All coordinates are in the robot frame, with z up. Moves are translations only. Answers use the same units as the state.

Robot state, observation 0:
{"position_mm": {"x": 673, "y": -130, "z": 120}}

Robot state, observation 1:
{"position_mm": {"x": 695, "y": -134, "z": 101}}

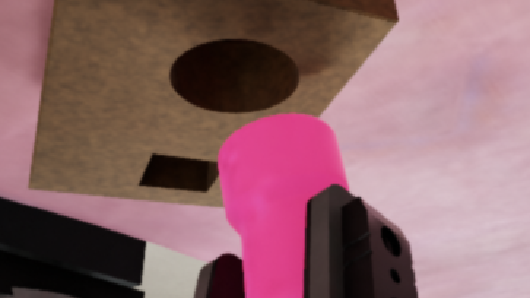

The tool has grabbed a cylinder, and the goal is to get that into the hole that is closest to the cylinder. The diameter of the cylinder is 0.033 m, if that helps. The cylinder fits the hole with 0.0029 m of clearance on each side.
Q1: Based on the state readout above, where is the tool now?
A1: {"x": 695, "y": -134, "z": 101}

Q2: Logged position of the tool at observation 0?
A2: {"x": 673, "y": -130, "z": 120}

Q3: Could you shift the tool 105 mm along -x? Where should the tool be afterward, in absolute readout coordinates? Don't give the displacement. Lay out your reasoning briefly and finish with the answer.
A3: Now at {"x": 695, "y": -134, "z": 101}
Move by {"x": -105, "y": 0, "z": 0}
x: 695 - 105 = 590
y: -134 + 0 = -134
z: 101 + 0 = 101
Final answer: {"x": 590, "y": -134, "z": 101}
